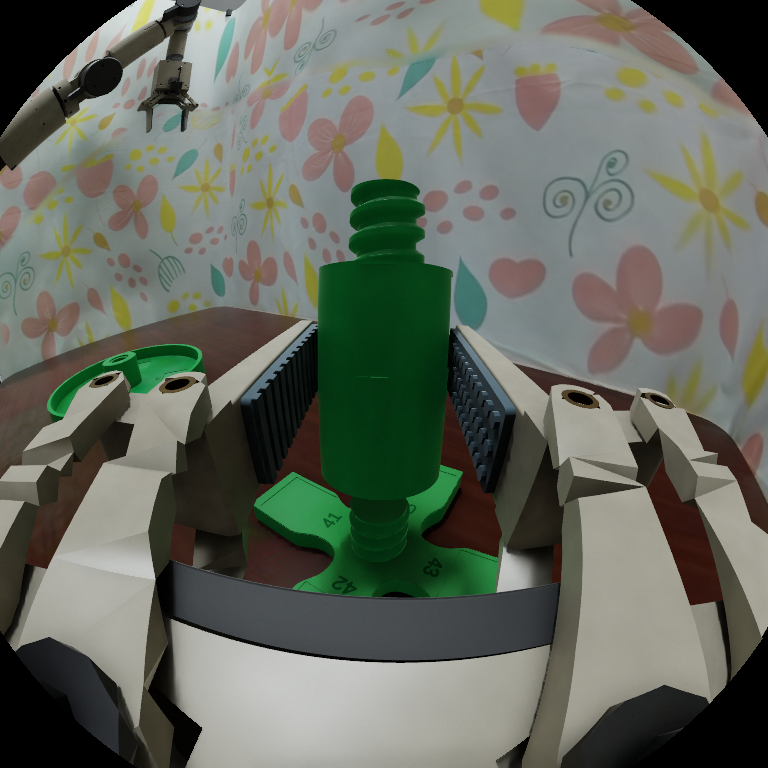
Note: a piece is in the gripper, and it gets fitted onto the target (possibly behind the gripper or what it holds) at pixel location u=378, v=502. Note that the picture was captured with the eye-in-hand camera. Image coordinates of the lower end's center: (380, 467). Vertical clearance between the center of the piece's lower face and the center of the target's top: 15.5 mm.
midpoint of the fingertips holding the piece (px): (383, 352)
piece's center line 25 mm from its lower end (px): (382, 400)
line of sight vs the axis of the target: 44°
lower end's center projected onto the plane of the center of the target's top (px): (379, 497)
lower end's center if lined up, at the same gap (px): (378, 472)
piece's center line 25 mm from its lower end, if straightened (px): (381, 406)

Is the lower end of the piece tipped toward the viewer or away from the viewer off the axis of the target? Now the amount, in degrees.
12° toward

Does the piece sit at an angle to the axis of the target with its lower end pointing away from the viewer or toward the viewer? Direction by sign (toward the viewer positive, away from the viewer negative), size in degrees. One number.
12

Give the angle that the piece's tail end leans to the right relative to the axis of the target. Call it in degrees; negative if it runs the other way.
1

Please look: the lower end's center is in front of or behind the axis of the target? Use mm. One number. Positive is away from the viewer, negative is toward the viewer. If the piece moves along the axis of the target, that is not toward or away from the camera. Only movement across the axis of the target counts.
3

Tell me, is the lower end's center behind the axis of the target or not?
yes

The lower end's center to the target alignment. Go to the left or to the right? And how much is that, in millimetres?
1 mm left

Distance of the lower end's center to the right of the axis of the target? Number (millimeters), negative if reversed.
1
